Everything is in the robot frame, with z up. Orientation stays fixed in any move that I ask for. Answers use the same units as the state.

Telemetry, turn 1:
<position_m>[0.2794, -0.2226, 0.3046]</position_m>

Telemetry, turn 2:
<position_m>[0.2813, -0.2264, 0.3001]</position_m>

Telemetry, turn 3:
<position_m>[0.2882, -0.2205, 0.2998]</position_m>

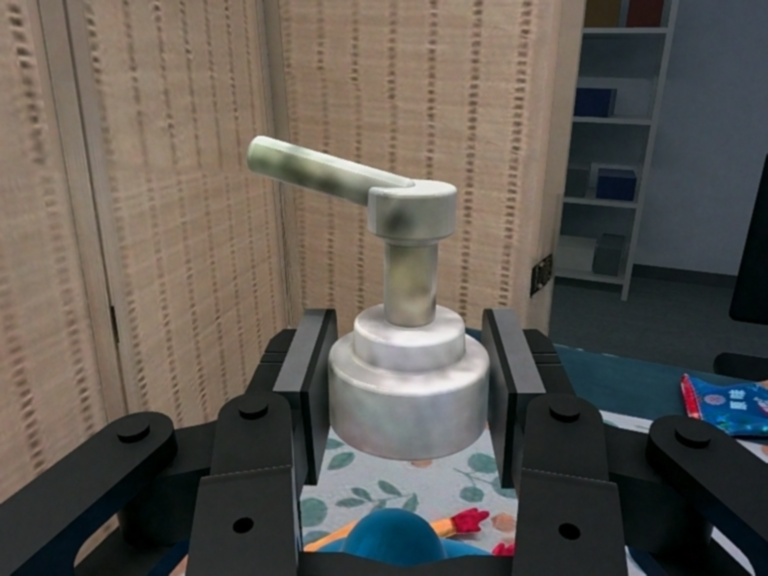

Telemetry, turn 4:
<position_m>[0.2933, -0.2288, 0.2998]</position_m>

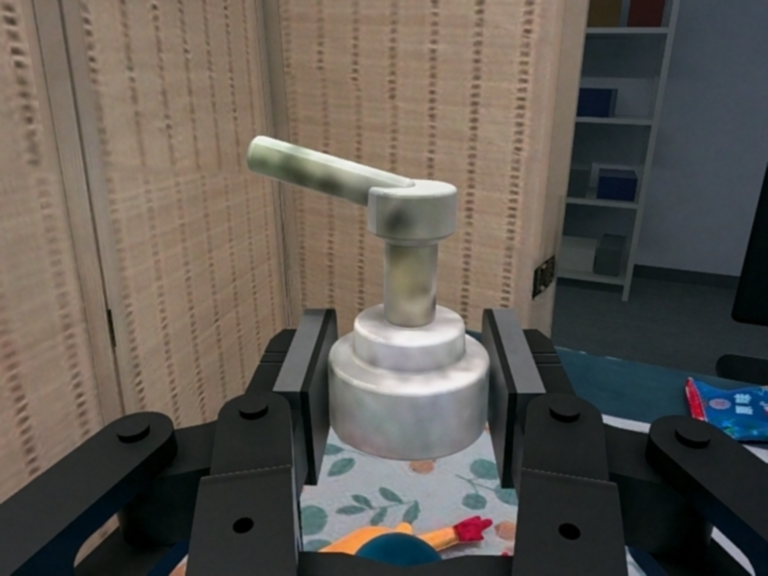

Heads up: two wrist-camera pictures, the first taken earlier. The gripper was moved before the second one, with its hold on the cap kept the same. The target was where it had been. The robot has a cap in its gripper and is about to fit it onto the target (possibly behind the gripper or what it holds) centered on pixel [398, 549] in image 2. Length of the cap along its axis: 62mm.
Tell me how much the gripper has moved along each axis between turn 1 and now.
[0.0139, -0.0062, -0.0048]
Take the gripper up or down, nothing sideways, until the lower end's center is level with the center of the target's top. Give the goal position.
[0.2933, -0.2288, 0.2595]
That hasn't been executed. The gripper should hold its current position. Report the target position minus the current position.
[0.0000, 0.0000, 0.0000]
